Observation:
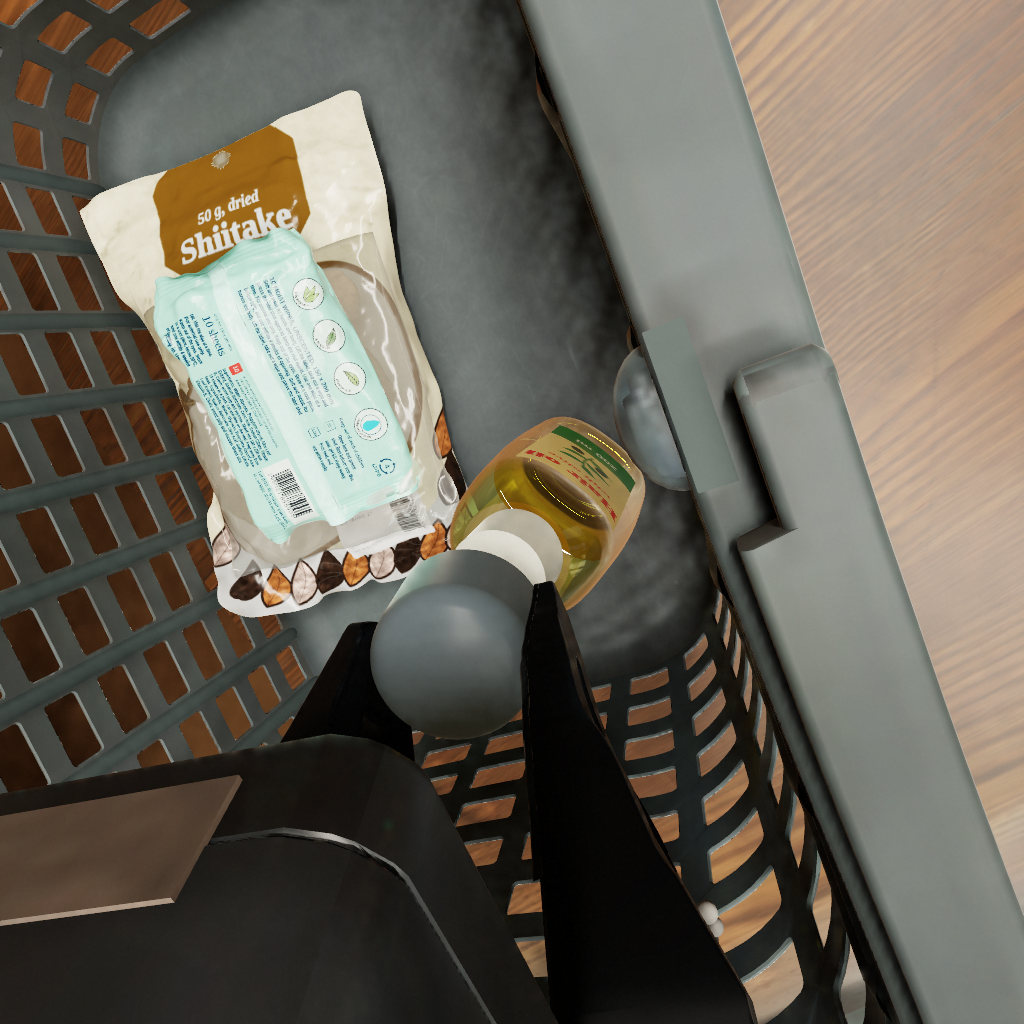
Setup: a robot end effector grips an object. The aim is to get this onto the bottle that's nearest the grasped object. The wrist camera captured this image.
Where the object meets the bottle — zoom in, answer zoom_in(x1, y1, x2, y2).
zoom_in(340, 450, 620, 730)
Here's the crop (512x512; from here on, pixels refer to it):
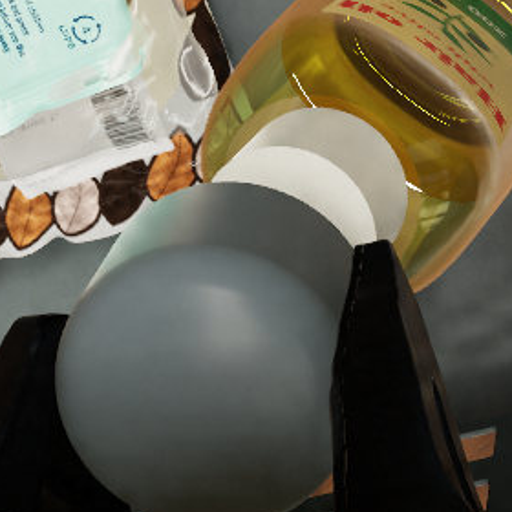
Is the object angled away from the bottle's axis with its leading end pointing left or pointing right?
Left
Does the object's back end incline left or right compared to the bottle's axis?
Right
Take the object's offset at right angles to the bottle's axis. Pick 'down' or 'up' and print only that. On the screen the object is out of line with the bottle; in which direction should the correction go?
down
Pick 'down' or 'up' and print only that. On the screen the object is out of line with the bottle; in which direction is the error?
up
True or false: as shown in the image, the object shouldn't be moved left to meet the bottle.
False
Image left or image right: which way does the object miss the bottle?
Image right
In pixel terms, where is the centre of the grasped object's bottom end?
(235, 312)
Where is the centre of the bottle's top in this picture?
(282, 238)
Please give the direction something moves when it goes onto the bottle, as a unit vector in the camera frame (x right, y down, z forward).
[0.26, -0.24, 0.94]
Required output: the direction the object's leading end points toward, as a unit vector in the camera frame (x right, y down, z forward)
[0.11, -0.27, 0.96]
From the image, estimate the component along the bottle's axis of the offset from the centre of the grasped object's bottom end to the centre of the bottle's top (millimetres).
33.3 mm
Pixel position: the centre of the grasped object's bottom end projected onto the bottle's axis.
(207, 328)
